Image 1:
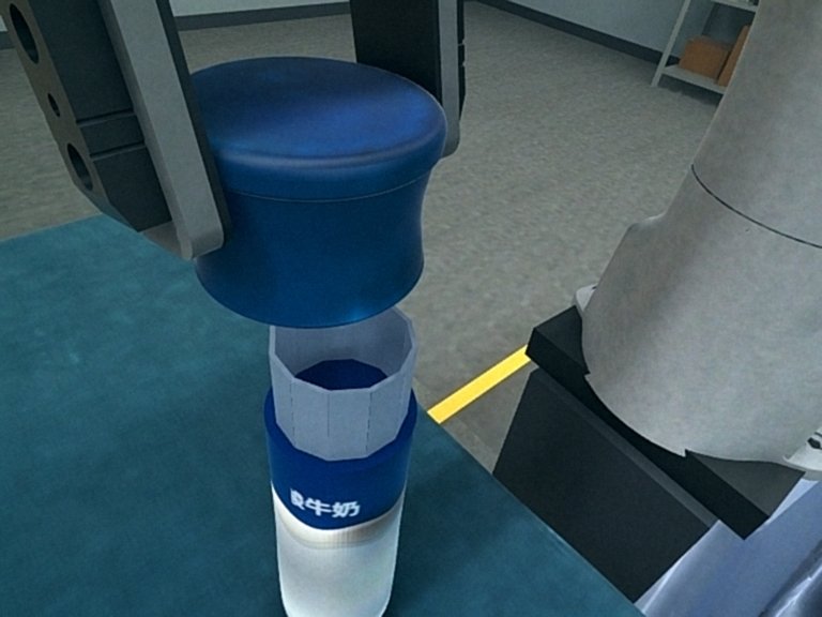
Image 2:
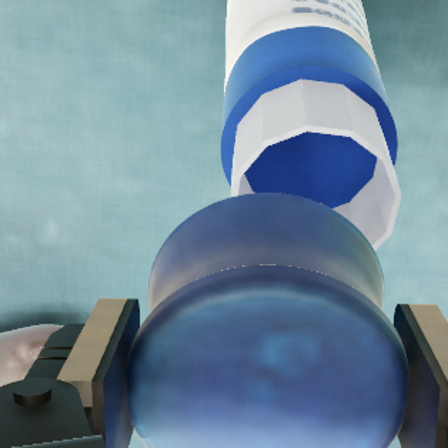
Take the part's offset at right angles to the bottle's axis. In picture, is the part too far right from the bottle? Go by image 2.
No
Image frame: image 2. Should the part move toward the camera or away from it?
toward
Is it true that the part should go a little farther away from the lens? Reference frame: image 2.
No
